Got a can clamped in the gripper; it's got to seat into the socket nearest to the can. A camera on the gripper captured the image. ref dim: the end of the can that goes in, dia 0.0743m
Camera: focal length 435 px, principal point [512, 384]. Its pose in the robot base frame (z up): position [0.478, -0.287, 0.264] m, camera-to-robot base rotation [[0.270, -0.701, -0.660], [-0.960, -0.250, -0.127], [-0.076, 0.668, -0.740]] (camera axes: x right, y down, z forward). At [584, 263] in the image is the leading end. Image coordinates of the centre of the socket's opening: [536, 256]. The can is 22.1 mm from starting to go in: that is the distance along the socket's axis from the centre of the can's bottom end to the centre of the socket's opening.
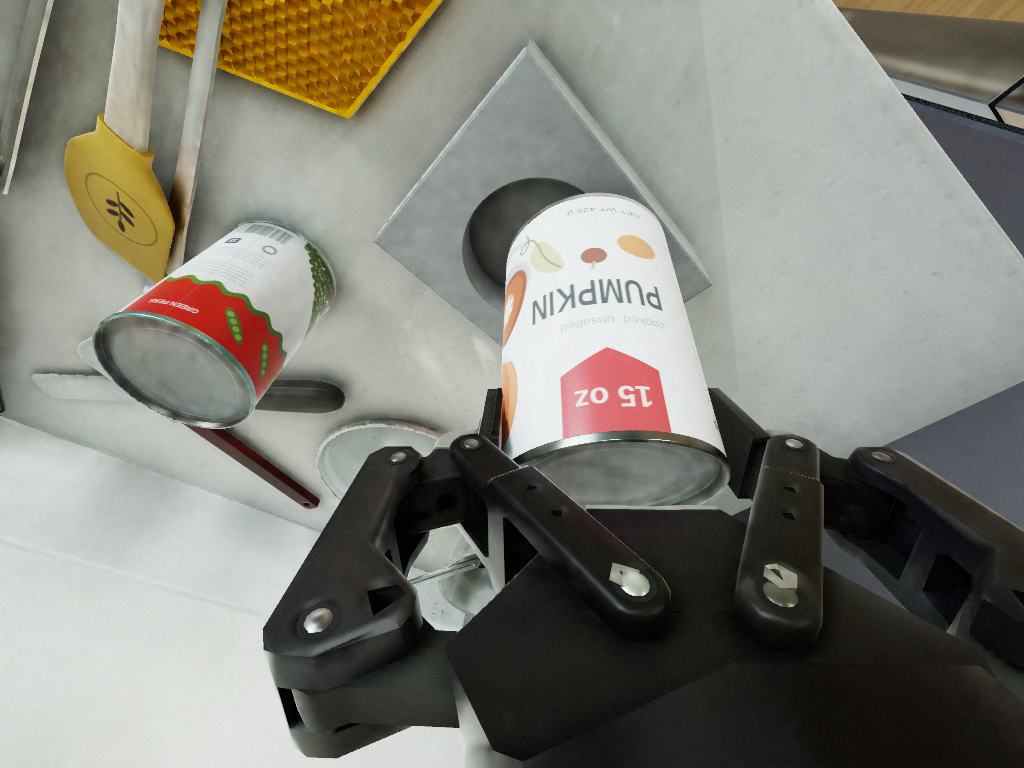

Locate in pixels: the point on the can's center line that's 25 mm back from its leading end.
[588, 301]
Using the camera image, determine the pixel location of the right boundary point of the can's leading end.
[664, 258]
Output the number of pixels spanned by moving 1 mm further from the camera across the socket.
1.8
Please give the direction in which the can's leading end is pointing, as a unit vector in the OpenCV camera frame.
[0.02, -0.82, 0.57]
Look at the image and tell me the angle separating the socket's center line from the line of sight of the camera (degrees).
26
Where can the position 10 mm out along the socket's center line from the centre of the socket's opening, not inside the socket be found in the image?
[535, 265]
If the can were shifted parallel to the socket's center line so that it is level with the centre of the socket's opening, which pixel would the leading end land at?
[582, 243]
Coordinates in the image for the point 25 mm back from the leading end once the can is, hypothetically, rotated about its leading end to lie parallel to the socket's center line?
[586, 290]
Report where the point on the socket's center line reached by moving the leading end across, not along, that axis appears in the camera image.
[534, 277]
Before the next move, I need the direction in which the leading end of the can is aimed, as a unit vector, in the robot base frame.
[0.21, 0.11, -0.97]
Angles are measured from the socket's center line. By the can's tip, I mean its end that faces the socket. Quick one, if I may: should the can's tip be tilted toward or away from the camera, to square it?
Away
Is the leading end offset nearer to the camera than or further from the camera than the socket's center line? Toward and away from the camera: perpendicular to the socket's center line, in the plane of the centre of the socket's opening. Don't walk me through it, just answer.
nearer
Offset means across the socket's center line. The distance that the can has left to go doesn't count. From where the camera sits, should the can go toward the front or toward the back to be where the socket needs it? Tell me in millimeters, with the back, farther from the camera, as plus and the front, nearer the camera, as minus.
+6 mm
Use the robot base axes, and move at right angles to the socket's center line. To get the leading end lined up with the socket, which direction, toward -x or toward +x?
-x
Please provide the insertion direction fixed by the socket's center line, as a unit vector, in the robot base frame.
[0.00, 0.00, -1.00]
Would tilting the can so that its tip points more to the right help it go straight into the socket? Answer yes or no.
yes
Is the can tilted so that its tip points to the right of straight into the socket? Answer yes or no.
no
